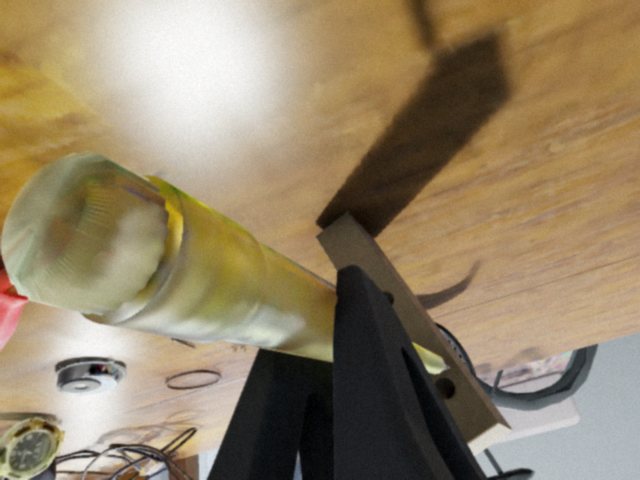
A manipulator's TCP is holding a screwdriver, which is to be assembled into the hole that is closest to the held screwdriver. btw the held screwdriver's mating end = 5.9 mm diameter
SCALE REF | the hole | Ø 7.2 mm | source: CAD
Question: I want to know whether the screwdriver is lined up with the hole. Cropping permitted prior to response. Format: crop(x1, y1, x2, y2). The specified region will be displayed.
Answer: crop(390, 310, 500, 420)
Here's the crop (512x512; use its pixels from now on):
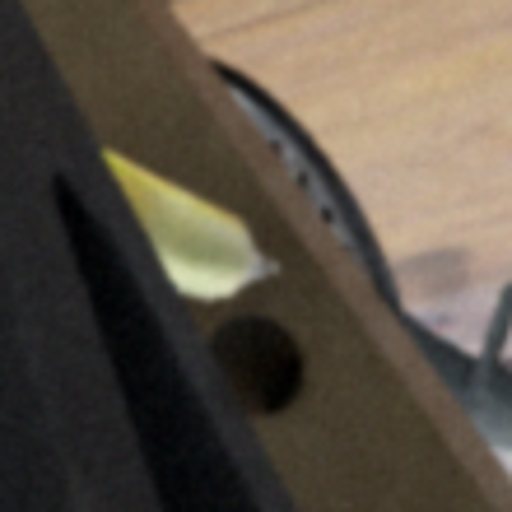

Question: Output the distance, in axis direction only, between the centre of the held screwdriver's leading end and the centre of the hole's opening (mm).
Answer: 1.4 mm

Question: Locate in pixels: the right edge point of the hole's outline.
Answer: (302, 361)

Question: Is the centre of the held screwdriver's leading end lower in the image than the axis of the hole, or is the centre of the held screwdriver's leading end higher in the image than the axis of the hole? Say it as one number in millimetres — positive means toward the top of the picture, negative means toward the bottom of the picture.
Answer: 6.1

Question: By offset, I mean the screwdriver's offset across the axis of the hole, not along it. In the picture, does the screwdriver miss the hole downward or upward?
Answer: It misses upward in the picture.

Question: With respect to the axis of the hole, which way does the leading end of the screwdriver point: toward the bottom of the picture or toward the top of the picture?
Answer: Up

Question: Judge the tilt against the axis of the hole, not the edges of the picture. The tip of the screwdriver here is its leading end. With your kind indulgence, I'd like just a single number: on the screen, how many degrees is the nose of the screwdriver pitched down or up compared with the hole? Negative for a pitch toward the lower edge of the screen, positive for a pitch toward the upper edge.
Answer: +5°

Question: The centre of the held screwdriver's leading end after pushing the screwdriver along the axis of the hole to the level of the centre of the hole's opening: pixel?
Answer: (266, 276)

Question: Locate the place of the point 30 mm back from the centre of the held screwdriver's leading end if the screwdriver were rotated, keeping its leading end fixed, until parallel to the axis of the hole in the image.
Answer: (138, 186)

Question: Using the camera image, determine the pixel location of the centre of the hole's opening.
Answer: (252, 365)

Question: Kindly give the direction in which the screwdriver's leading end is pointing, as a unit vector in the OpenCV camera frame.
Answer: [0.45, 0.31, 0.84]

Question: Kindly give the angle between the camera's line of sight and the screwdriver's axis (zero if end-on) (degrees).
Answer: 13°

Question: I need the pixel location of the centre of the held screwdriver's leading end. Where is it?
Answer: (261, 273)

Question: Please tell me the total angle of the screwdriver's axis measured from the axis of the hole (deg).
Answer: 5°
